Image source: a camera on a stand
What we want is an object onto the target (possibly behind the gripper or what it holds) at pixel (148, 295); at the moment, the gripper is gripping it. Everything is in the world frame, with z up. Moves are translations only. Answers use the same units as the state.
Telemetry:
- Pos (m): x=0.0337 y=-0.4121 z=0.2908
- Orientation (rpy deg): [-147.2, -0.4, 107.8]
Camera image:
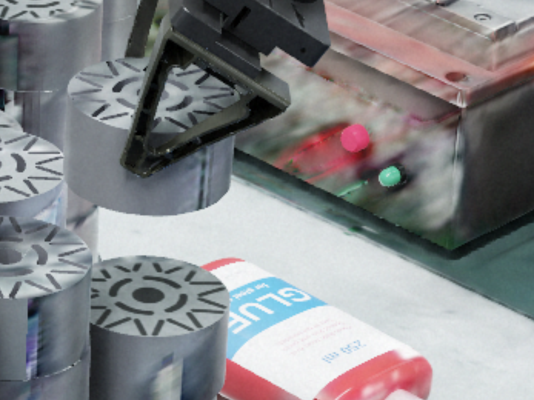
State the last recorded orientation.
[-147.2, -0.4, 107.8]
